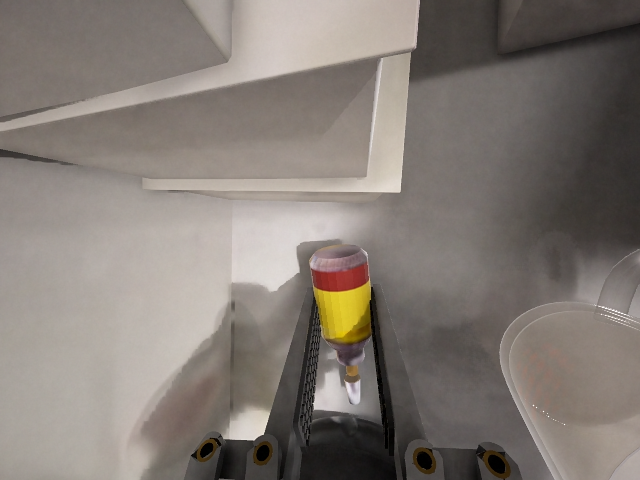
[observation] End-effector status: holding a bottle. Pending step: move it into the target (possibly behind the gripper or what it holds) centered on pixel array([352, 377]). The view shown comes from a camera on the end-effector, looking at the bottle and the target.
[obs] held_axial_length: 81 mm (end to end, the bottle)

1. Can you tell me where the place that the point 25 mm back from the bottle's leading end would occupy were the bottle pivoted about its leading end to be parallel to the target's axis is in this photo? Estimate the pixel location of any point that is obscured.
(348, 334)
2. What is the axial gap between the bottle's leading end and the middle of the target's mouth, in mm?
7.1
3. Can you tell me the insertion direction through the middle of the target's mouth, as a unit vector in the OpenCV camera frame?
[0.11, 0.99, 0.11]
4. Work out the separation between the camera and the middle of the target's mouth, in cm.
18.6 cm
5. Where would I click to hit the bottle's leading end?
(352, 371)
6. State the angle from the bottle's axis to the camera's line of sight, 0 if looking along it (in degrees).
48
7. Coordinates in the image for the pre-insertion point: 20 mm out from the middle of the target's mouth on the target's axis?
(349, 349)
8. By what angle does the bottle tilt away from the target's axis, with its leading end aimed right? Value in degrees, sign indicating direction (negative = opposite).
1
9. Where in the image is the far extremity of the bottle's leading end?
(352, 367)
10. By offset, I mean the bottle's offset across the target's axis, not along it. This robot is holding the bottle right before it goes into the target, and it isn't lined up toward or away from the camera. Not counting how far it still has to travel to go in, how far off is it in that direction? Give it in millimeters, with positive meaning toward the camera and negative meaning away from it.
+4.4 mm
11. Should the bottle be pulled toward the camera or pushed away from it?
pushed
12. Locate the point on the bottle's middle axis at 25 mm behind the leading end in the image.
(348, 337)
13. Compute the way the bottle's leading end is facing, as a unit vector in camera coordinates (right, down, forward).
[0.14, 0.96, 0.23]
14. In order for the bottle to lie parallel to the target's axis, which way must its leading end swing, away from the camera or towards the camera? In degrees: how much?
7° towards
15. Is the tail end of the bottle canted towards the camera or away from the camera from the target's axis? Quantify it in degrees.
7° towards
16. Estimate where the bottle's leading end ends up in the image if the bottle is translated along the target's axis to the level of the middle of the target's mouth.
(353, 382)
